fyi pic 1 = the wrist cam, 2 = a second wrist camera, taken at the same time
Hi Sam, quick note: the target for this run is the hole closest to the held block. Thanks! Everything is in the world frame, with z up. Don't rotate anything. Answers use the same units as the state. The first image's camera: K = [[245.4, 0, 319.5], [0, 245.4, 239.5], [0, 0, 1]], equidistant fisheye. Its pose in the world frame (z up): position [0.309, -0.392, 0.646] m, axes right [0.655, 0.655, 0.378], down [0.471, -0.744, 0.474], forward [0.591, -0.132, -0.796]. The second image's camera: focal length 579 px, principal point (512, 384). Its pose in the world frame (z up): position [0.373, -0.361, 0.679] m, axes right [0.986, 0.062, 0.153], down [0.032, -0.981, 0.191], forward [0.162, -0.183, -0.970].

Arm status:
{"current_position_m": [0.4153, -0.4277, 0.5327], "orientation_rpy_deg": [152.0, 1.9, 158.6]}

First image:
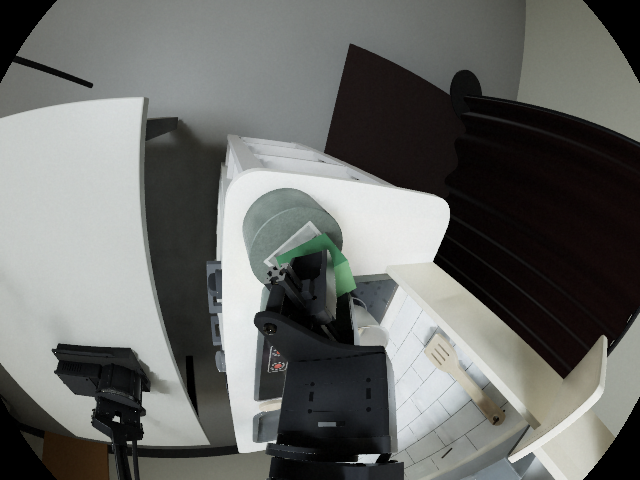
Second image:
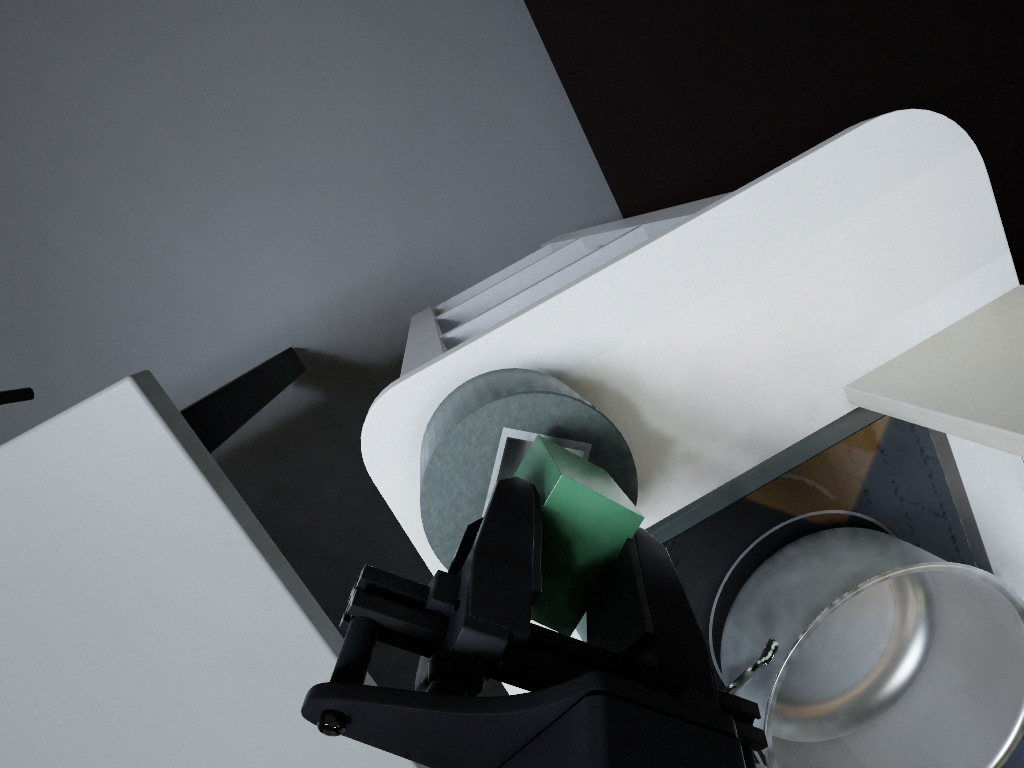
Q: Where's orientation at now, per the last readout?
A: [152.0, 1.9, 158.6]

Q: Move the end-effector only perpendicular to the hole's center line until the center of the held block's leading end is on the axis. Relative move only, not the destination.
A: [-0.0009, -0.0029, 0.0000]
